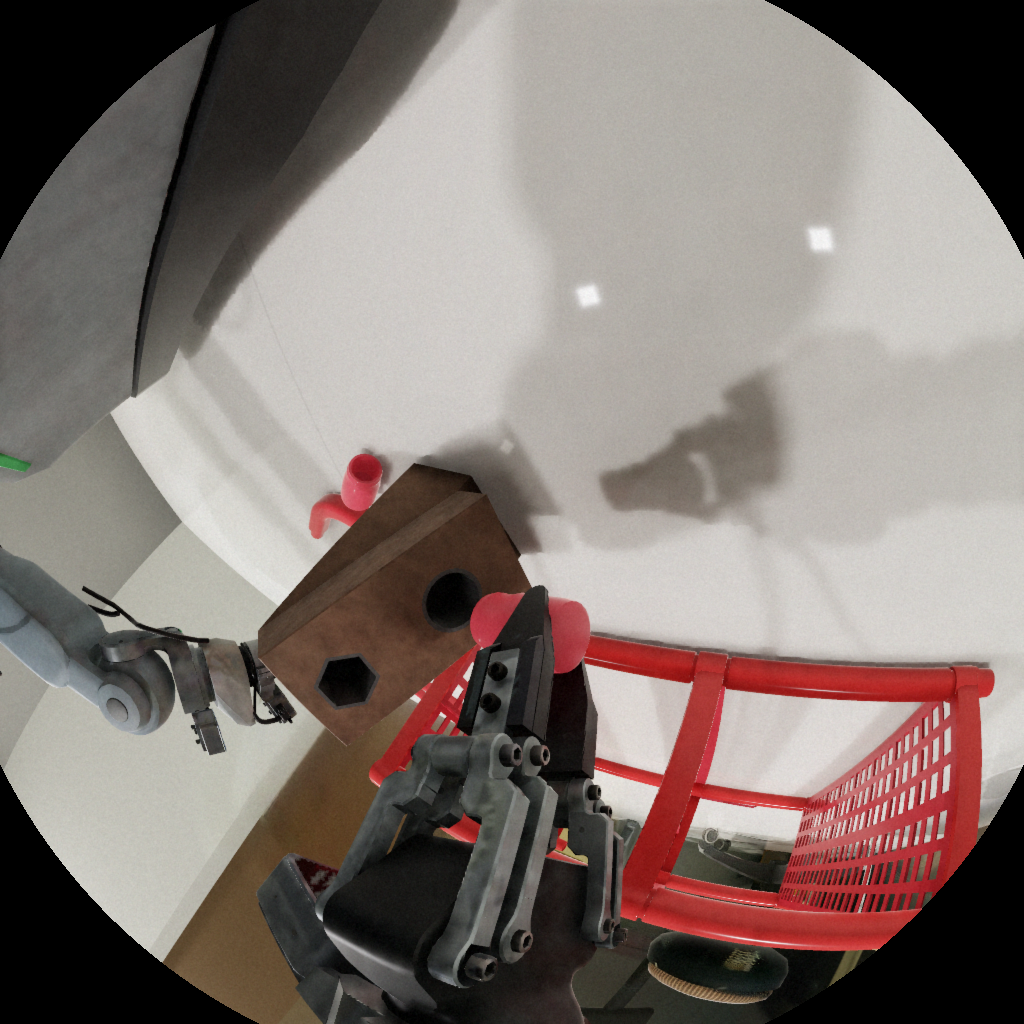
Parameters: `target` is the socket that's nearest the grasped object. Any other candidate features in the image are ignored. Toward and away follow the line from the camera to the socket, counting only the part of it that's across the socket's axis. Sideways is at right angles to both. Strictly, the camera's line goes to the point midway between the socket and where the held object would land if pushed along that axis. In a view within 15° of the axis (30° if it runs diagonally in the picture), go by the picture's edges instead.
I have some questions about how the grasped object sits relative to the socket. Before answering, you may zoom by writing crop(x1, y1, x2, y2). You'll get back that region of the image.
crop(370, 490, 630, 750)
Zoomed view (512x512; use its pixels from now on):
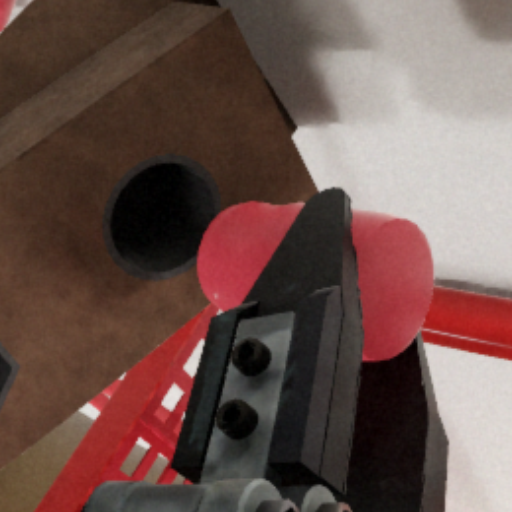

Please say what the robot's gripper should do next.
Tilt the grasped object's back end 13° toward the bottom of the picture and 3° nearer to the camera, pivoting on its leading end. Move the grasped object 1.9 mm toward the bottom of the picture. Then guide it straight in.

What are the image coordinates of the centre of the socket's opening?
[164, 218]

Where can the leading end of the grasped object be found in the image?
[240, 258]

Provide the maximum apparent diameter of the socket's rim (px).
115

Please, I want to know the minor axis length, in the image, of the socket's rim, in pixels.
98

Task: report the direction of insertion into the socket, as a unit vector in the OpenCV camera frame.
[-0.57, -0.11, 0.82]

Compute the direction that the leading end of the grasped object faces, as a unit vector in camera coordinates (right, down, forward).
[-0.70, 0.05, 0.71]

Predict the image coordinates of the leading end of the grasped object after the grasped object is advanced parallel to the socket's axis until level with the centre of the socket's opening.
[168, 212]
